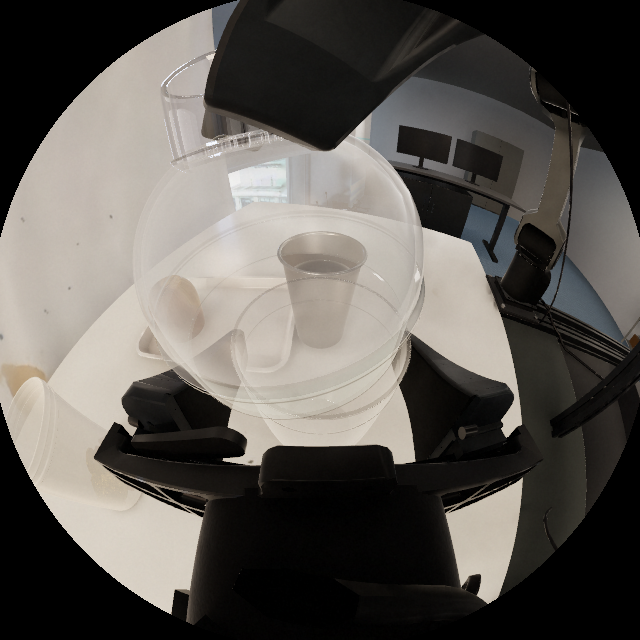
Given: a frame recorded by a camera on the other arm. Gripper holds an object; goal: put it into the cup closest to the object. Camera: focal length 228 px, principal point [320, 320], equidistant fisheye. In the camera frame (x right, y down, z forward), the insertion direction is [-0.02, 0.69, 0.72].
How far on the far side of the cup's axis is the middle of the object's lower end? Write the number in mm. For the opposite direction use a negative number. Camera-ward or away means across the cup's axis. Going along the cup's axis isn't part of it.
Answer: -9.5
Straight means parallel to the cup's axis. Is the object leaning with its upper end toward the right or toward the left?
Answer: Its upper end is leaning toward the left.
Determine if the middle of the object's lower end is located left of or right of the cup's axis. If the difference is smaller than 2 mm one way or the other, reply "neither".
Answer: left
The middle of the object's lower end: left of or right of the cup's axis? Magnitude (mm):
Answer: left, 12.7 mm
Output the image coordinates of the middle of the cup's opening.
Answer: [321, 330]
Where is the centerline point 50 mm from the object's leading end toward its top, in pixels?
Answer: [261, 166]
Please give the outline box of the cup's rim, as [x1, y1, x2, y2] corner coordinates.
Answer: [234, 278, 407, 415]
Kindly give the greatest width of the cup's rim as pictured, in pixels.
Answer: 173 px
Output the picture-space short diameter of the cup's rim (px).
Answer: 136 px
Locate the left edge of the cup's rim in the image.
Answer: [235, 333]
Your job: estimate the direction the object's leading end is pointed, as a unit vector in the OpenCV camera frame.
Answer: [0.07, 0.68, 0.73]
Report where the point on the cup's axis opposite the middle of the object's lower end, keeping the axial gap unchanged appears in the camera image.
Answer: [322, 292]
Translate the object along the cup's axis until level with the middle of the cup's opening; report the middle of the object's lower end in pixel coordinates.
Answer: [294, 347]
